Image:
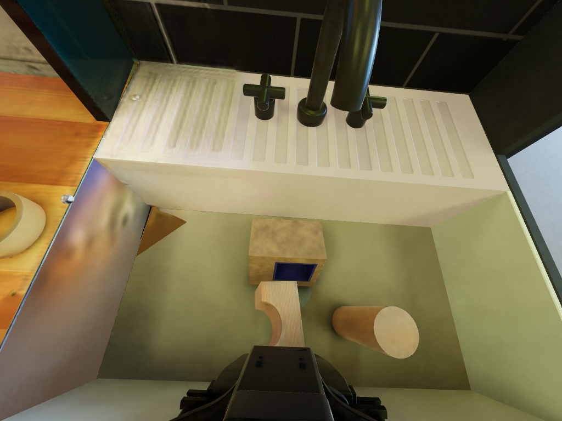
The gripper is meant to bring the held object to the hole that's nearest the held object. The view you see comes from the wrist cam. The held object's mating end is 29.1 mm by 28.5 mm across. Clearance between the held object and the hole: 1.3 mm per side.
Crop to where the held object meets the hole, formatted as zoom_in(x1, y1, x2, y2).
zoom_in(190, 230, 330, 370)
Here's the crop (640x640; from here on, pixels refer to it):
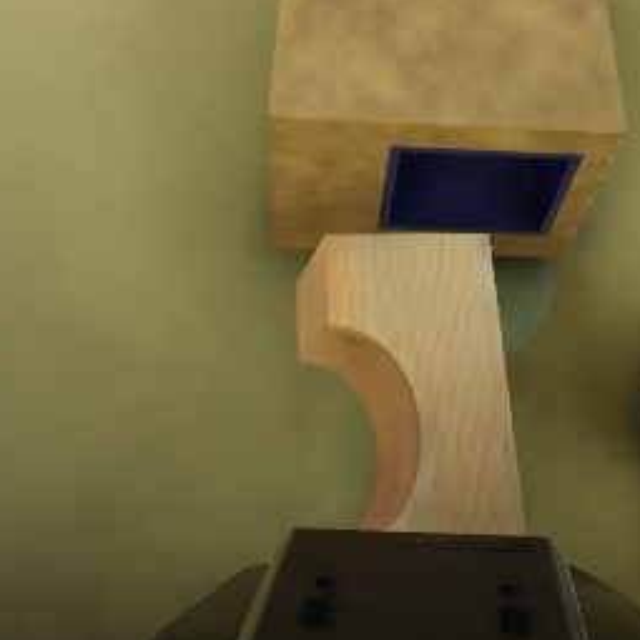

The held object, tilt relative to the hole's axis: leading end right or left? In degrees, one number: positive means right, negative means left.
-5

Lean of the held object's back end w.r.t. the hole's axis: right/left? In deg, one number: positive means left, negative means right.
-5

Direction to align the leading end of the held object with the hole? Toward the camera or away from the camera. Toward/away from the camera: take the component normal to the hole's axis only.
Away

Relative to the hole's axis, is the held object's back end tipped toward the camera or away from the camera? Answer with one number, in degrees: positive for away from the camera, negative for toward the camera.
+8

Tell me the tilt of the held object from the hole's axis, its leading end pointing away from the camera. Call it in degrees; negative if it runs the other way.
-8

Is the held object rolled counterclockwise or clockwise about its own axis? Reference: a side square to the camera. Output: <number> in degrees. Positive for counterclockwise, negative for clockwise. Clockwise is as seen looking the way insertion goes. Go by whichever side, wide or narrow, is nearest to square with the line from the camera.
-15

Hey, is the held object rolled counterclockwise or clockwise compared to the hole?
Clockwise

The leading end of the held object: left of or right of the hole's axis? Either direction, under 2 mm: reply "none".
Left

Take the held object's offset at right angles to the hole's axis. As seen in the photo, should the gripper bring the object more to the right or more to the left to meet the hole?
It should bring it more to the right.

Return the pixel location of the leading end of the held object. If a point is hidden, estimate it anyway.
(389, 257)

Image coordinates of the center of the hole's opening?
(474, 194)

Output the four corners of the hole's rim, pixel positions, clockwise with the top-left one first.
(400, 151), (571, 159), (539, 231), (387, 225)

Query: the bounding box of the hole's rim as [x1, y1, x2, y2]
[387, 151, 571, 231]

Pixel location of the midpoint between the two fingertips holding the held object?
(425, 630)

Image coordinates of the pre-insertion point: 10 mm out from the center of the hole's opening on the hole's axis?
(476, 244)

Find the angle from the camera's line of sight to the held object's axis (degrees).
75°

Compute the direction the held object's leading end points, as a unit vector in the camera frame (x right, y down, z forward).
[-0.09, -0.82, 0.56]

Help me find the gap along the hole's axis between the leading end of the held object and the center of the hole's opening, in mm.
15 mm

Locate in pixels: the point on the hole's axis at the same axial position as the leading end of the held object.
(477, 267)

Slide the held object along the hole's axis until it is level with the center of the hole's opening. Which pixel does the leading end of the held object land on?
(390, 183)

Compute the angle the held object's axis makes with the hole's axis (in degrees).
9°
